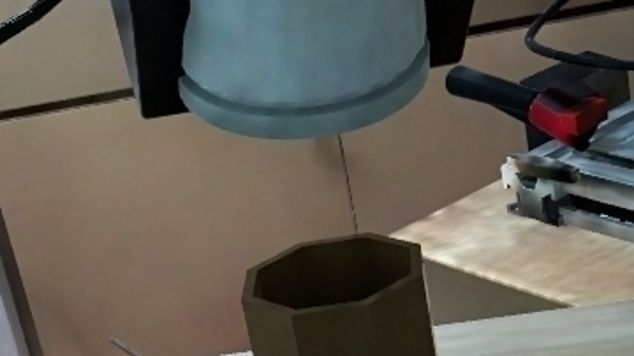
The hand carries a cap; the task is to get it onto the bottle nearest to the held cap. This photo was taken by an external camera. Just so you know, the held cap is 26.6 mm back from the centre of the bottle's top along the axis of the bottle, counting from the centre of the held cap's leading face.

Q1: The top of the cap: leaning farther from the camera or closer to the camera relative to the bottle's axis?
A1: Closer

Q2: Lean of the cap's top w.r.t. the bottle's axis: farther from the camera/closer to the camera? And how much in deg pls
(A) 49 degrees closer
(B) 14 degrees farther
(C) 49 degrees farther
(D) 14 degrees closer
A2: D

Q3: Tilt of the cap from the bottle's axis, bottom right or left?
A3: Left
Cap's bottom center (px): (302, 74)
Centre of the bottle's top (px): (332, 272)
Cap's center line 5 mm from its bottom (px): (300, 36)
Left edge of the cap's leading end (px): (177, 88)
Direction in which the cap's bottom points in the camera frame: [0.10, 0.78, 0.62]
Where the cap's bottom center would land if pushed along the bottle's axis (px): (339, 276)
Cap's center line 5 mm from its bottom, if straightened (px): (295, 33)
